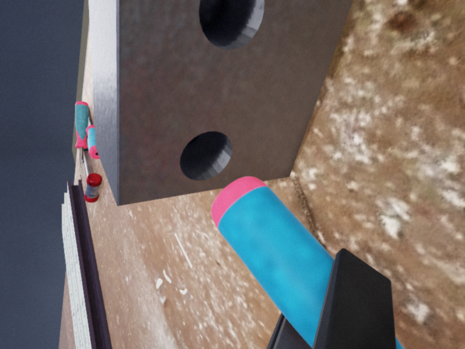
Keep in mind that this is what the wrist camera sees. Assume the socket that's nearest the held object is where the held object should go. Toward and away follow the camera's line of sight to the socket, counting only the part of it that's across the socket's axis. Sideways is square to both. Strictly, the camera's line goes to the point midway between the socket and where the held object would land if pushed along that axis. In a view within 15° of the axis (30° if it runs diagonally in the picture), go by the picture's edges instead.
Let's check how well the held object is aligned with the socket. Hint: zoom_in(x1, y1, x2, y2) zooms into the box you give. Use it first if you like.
zoom_in(70, 90, 310, 330)
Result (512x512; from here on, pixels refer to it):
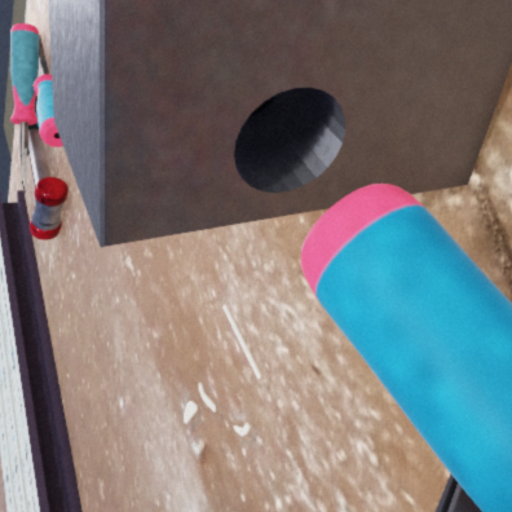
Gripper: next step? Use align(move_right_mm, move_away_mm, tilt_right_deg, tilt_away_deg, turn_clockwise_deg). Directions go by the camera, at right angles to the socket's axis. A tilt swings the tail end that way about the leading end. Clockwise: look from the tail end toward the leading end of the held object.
align(2.2, -0.8, -1, -15, 0)
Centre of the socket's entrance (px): (292, 142)
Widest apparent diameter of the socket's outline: 123 px
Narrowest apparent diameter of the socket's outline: 92 px
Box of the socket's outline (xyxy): [234, 87, 345, 192]
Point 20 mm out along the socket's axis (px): (327, 184)
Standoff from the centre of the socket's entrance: 32.5 mm
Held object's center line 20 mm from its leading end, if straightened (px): (392, 279)
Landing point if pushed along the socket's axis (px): (287, 149)
